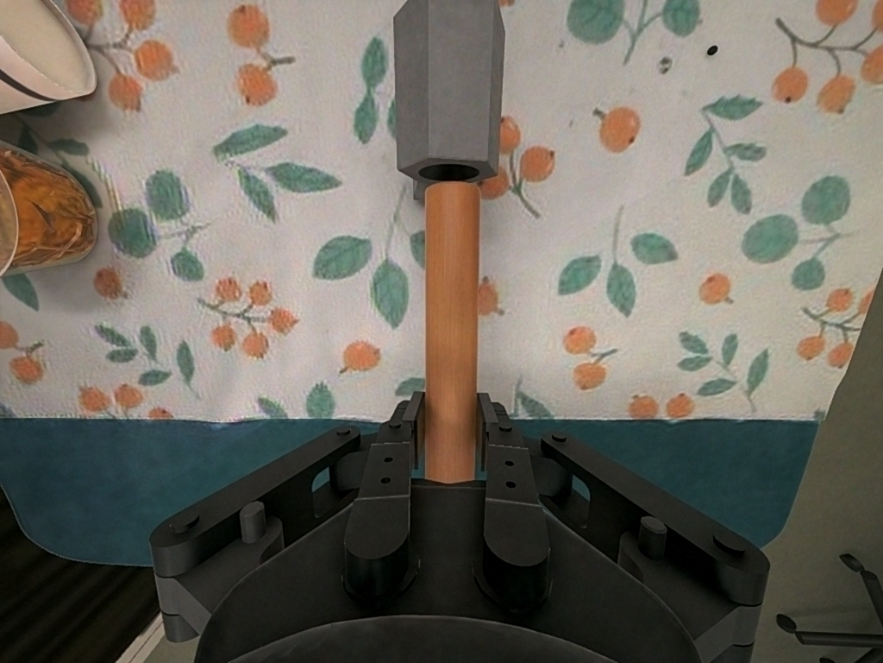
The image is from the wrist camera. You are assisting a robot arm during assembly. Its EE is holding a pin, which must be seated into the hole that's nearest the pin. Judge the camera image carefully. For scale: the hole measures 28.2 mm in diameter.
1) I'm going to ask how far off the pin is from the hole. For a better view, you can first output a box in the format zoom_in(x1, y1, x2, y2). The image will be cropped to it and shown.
zoom_in(350, 120, 610, 380)
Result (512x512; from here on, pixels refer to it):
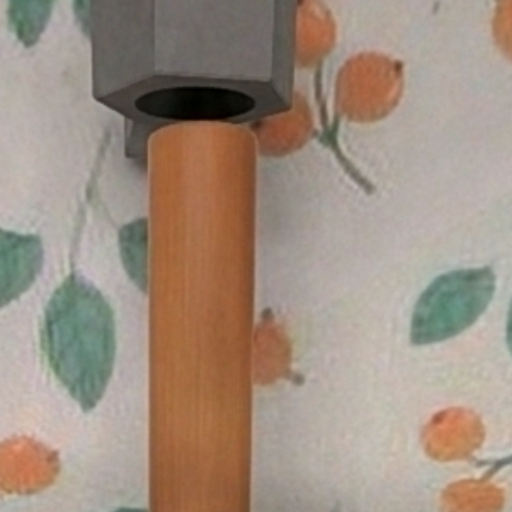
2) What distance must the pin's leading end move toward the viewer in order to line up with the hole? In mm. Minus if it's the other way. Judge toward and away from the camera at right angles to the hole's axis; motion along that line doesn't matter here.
1
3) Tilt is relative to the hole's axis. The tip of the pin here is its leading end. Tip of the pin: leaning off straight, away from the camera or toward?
Away
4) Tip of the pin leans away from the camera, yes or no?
Yes
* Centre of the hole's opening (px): (195, 105)
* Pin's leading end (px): (202, 138)
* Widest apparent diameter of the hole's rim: 122 px
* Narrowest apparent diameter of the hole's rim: 35 px
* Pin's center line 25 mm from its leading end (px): (201, 249)
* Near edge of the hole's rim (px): (194, 86)
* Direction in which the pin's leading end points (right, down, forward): [0.01, -0.99, -0.16]
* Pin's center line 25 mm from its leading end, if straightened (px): (200, 250)
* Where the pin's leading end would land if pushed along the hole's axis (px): (203, 106)
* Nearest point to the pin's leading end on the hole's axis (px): (194, 137)
